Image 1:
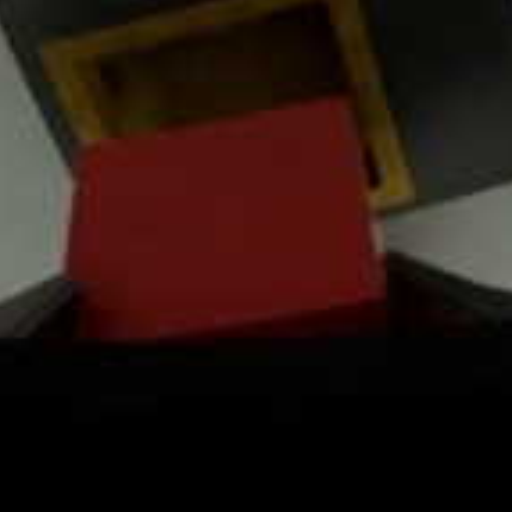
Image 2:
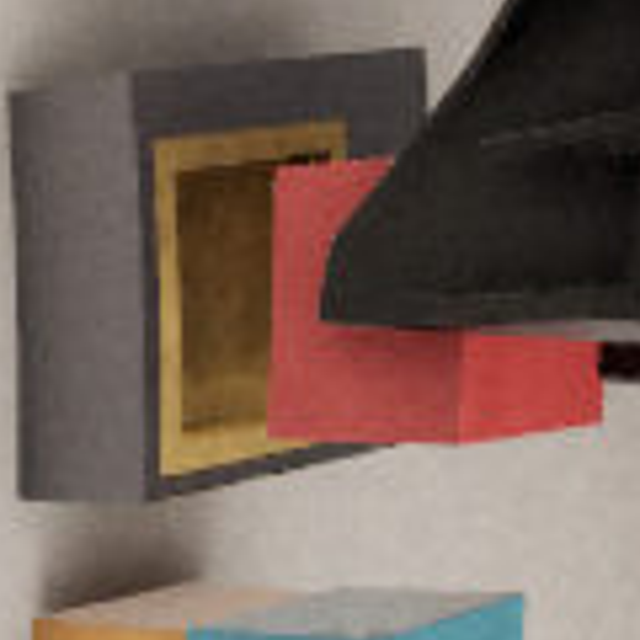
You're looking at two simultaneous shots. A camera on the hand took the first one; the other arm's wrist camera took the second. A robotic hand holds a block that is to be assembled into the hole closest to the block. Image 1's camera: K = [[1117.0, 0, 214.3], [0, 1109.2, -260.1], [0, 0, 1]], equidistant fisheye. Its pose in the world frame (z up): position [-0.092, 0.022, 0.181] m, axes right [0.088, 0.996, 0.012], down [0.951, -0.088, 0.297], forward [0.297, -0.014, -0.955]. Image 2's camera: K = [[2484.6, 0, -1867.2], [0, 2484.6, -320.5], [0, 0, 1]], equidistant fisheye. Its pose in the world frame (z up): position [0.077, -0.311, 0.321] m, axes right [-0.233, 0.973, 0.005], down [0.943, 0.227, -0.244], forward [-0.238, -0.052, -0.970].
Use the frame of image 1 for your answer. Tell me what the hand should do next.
Tilt the block's tail end 2° towards the camera, pivoting on its leading end. Twist it 3° counterclockwise, as seen from its tail end. Move the block 1.9 mm towards the camera. Then slide it straight in.
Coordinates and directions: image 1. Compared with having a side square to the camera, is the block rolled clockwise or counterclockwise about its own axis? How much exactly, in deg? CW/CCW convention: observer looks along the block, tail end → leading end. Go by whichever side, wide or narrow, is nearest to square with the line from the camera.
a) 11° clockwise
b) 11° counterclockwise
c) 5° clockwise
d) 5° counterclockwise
b
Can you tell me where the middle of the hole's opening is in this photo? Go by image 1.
(234, 129)
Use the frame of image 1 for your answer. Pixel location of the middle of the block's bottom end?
(241, 215)
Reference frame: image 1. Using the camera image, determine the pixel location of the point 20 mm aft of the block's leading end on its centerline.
(246, 310)
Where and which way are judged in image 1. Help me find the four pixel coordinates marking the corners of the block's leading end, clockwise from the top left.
(78, 145), (346, 93), (388, 272), (151, 315)
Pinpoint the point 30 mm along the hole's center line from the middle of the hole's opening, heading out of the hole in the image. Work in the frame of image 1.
(240, 250)
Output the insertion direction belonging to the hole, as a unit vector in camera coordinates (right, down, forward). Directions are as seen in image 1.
[-0.01, -0.30, 0.95]
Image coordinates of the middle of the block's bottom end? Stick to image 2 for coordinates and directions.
(348, 298)
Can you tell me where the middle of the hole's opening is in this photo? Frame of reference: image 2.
(260, 292)
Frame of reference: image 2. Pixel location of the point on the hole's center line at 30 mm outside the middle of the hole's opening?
(395, 280)
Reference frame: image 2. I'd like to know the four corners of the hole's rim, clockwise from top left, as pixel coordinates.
(173, 168), (330, 150), (338, 409), (180, 442)
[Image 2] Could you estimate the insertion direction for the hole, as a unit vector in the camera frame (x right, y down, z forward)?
[0.00, 0.24, 0.97]
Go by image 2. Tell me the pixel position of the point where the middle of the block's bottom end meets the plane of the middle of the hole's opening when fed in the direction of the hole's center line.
(260, 305)
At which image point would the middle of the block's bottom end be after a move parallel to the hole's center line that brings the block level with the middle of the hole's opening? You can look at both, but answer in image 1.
(237, 138)
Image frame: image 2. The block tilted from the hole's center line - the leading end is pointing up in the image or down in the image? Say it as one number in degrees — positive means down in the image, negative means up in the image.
-2
